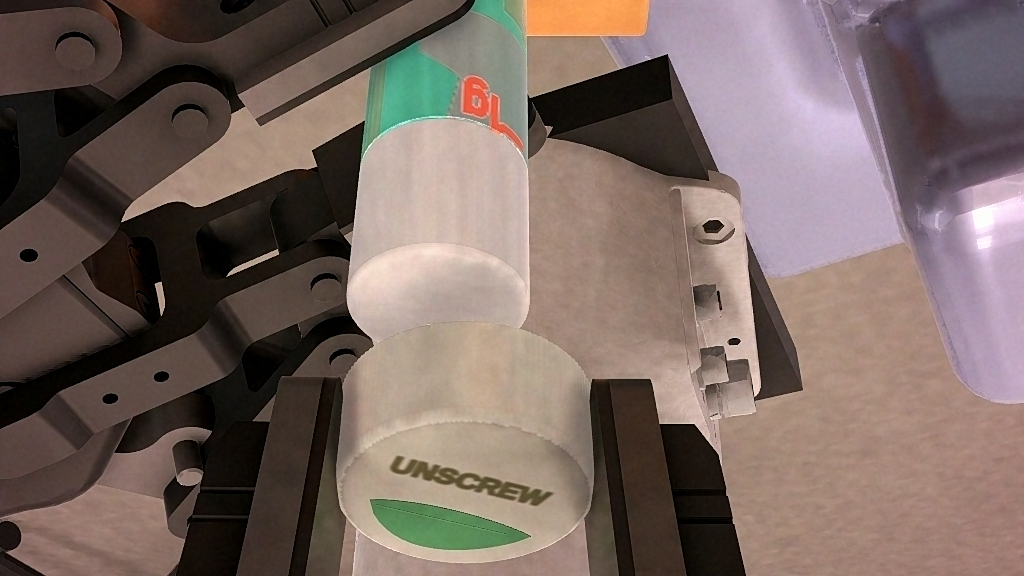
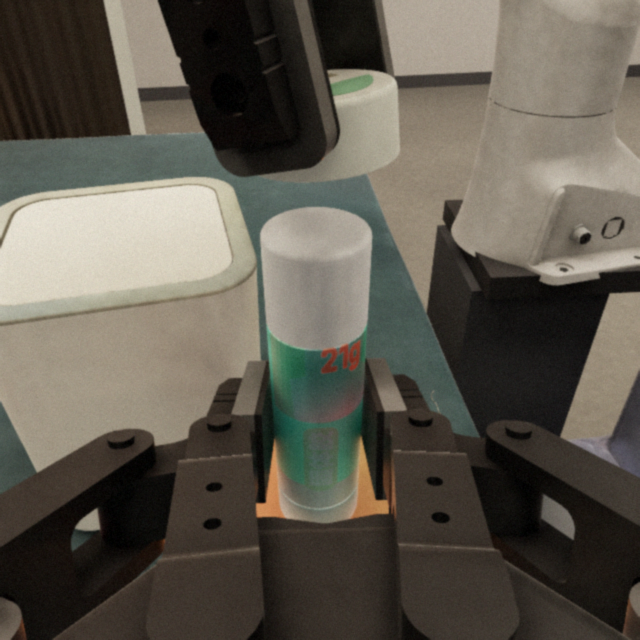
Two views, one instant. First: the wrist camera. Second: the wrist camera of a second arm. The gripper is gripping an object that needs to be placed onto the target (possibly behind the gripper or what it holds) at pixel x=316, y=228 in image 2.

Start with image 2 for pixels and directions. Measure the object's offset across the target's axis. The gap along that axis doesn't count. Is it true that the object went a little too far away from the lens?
Yes
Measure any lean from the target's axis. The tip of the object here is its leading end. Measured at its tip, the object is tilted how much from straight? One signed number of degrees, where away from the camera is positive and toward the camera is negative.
-3°
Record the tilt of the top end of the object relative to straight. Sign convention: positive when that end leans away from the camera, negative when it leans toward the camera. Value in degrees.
3°
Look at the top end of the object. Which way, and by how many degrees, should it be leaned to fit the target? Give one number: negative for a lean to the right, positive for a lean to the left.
-5°
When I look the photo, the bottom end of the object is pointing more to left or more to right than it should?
right
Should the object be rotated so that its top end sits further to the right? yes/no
yes
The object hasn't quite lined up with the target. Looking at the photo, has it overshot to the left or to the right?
It has overshot to the right.
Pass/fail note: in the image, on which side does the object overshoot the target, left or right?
Right
